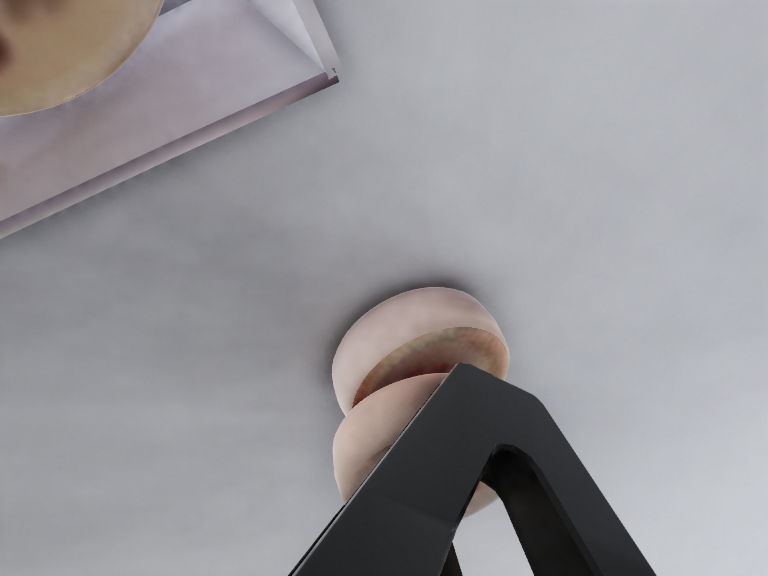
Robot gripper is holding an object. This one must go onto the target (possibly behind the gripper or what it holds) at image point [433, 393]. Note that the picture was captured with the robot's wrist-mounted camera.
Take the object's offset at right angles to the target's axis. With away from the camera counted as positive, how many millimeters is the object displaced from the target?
1.5 mm
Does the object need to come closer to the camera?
Yes.
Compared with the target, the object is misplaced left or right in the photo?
Left
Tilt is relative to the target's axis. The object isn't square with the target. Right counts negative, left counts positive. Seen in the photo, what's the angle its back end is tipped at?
8°
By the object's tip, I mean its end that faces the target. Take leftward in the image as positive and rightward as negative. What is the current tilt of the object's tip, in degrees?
-8°
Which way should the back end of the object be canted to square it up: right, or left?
It should be canted right.
